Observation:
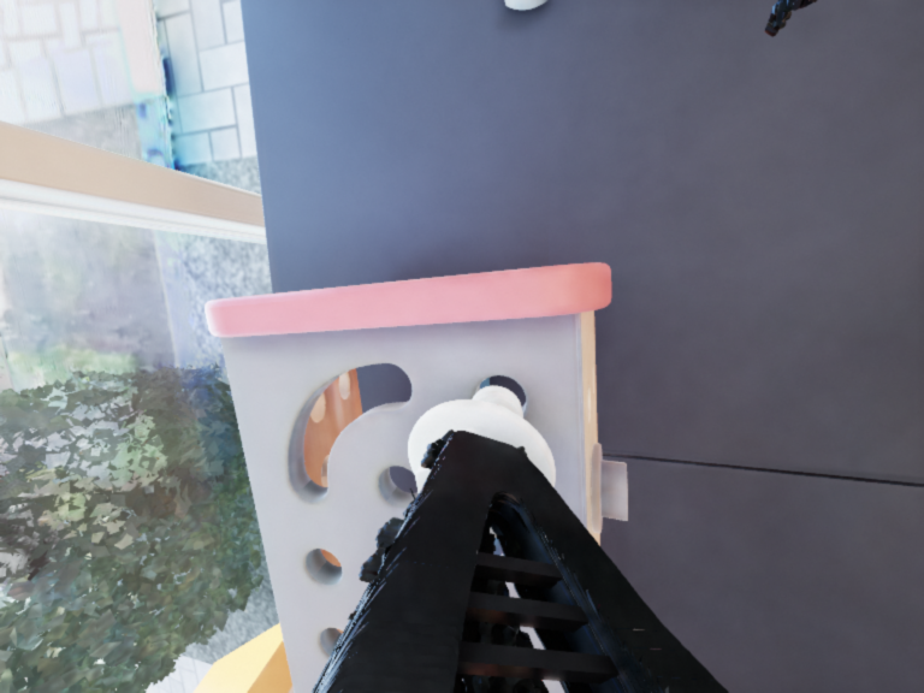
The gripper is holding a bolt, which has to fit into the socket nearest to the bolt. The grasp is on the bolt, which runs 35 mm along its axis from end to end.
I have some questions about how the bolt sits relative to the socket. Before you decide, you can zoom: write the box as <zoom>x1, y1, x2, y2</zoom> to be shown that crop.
<zoom>430, 330, 560, 460</zoom>
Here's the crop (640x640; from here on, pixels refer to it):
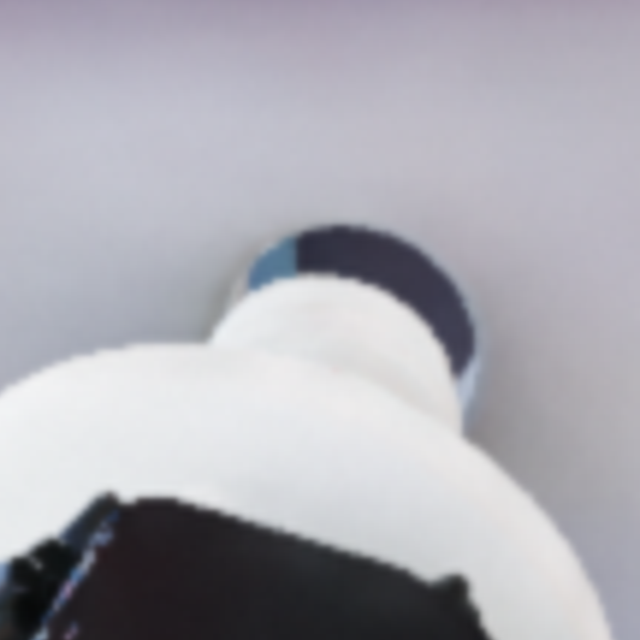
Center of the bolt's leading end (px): [338, 365]
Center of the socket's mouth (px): [346, 352]
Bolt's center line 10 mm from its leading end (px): [302, 469]
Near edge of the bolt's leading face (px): [376, 274]
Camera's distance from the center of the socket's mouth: 10.5 cm
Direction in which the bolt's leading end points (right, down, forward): [0.28, -0.41, 0.87]
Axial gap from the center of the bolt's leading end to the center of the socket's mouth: 3 mm
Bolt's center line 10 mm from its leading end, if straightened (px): [312, 430]
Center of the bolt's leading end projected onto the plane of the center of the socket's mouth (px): [345, 348]
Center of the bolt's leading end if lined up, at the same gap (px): [339, 370]
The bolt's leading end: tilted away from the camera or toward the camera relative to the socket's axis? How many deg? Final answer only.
Toward, 14°
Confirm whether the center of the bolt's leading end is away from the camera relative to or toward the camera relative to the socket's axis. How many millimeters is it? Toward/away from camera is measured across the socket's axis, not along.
0 mm
